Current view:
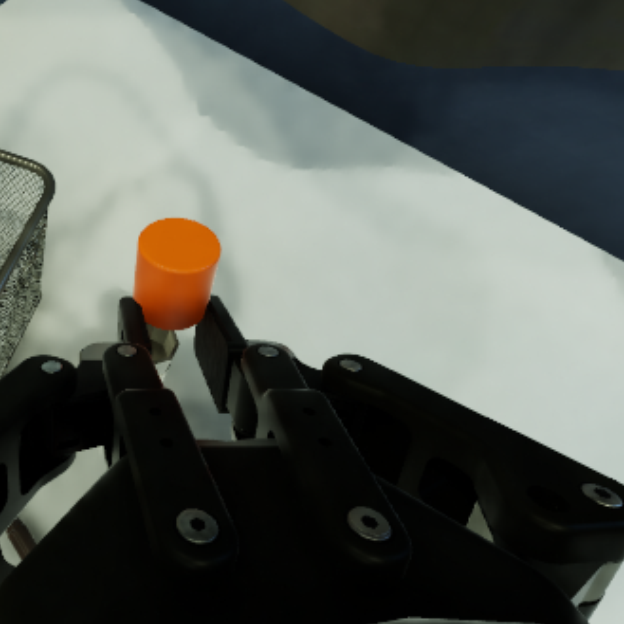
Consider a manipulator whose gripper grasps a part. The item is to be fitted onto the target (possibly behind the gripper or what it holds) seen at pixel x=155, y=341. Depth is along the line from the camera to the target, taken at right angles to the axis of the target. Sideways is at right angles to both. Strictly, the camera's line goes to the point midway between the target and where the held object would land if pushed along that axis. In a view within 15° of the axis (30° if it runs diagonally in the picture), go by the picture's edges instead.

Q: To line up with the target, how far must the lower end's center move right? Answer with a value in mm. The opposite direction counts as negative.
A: -0.2
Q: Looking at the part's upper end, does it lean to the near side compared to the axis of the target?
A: No
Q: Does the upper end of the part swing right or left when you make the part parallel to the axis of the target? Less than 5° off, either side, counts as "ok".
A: Right
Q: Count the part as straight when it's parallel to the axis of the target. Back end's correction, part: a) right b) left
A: a
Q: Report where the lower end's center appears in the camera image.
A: (169, 303)
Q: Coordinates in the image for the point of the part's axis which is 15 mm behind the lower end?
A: (174, 270)
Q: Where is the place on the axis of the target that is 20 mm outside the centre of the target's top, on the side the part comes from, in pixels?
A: (161, 322)
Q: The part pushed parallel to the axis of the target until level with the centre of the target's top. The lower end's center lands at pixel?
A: (155, 341)
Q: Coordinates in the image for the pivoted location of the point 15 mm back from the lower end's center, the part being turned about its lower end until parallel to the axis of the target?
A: (176, 283)
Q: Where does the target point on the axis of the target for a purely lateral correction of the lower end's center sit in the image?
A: (169, 302)
